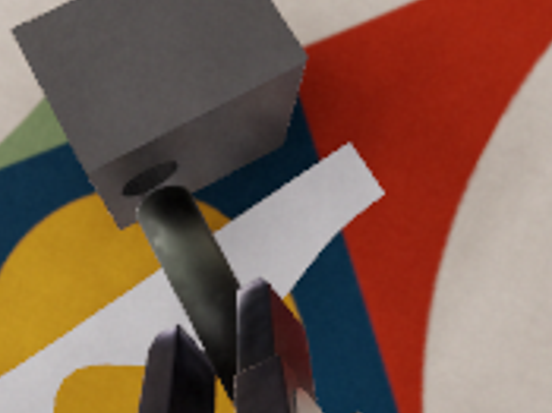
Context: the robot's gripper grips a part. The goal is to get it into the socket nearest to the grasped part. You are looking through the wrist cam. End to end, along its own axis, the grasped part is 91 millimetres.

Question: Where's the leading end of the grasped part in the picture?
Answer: (155, 191)
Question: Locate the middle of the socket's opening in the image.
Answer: (150, 179)
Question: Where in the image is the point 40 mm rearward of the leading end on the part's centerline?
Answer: (229, 331)
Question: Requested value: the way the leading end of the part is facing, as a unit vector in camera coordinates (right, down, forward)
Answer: [-0.47, -0.86, 0.20]
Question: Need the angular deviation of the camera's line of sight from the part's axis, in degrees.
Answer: 75°
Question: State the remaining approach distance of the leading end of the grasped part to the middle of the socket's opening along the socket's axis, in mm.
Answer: 4.0 mm
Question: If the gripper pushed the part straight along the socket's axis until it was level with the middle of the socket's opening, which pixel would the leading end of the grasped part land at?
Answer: (148, 178)
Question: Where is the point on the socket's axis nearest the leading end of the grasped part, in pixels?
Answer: (157, 192)
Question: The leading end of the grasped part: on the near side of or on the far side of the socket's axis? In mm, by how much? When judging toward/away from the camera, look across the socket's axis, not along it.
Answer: Unclear from this view: somewhere between 8.0 mm to the near side and 4.0 mm to the far side. A closer look or another angle would help.
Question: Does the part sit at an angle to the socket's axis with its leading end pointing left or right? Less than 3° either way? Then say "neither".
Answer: neither
